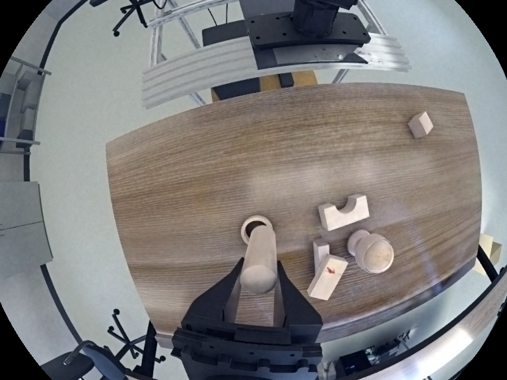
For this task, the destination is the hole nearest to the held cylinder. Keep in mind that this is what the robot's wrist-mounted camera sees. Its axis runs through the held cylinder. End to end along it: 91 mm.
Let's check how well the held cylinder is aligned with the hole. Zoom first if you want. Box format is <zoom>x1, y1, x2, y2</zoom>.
<zoom>200, 200, 300, 300</zoom>
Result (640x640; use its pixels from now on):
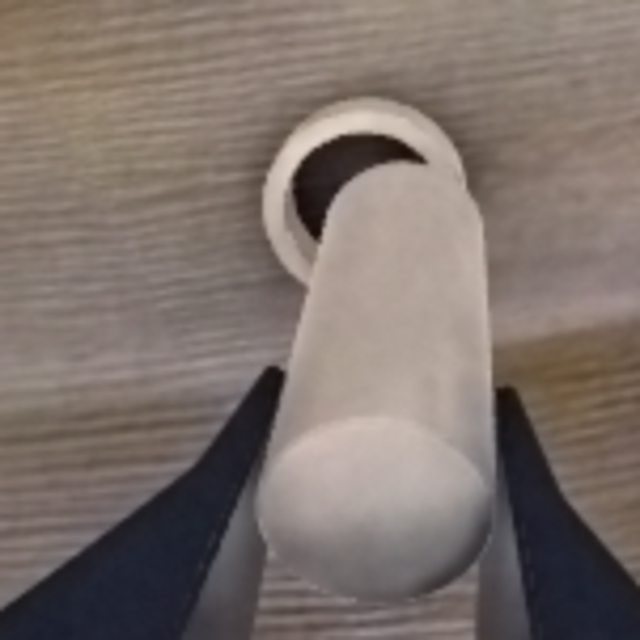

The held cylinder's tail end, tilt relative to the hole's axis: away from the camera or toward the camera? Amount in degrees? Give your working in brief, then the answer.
If it were straight, the held cylinder would be seen about 17° from end-on
It's seen about 23° from end-on
Its tail end leans 23 - 17 = 6° away from the camera, so its leading end points toward the camera
Answer: Away, 6 degrees
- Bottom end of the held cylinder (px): (403, 235)
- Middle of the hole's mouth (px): (364, 209)
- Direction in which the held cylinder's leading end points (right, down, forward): [0.08, -0.16, 0.98]

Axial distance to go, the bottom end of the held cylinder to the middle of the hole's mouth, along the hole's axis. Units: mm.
Hard to tell from this far: probably 0 to 20 mm. A closer look would settle it.
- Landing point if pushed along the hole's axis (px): (406, 213)
